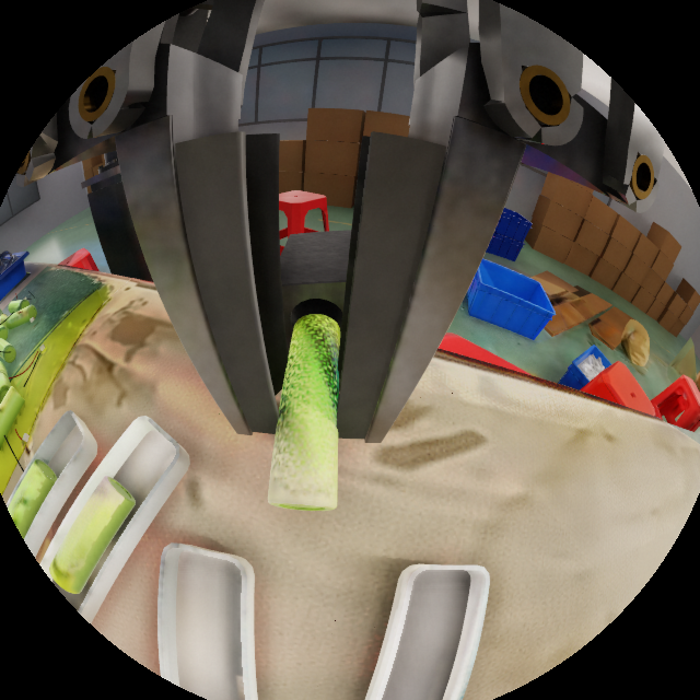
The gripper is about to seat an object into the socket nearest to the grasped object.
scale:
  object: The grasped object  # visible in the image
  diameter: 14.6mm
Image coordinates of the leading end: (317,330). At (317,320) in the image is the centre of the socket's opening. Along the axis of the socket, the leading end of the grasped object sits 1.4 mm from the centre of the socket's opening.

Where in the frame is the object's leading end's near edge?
(318,312)
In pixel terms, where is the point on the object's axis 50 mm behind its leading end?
(302,498)
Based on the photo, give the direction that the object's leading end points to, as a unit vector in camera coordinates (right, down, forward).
[-0.01, -0.75, 0.66]
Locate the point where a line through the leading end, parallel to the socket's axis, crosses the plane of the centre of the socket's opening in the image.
(317,327)
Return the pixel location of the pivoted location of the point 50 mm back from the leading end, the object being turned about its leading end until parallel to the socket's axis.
(305,497)
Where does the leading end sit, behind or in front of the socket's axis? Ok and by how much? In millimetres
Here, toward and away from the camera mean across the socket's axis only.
Behind, 3 mm
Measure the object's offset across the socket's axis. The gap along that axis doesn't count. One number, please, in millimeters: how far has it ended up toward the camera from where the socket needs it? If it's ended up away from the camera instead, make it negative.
-3 mm
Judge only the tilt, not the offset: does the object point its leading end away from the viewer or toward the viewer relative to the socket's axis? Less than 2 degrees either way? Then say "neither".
Toward
